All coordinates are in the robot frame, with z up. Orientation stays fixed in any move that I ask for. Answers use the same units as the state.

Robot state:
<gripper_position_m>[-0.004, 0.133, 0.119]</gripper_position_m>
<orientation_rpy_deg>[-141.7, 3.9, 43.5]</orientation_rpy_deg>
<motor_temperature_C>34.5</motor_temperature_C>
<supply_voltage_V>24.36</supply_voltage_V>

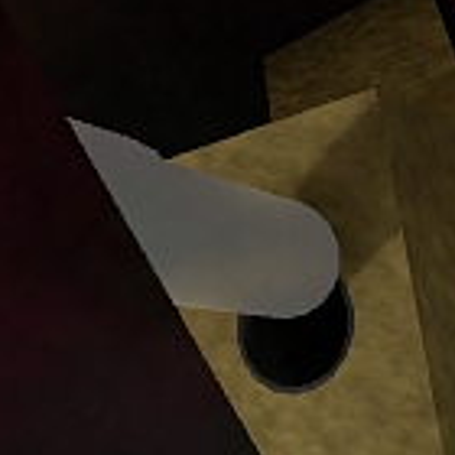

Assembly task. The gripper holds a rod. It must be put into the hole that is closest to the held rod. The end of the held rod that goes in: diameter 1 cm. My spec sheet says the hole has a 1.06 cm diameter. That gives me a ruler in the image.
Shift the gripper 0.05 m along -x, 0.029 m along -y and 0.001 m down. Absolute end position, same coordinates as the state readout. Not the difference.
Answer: [-0.054, 0.104, 0.118]
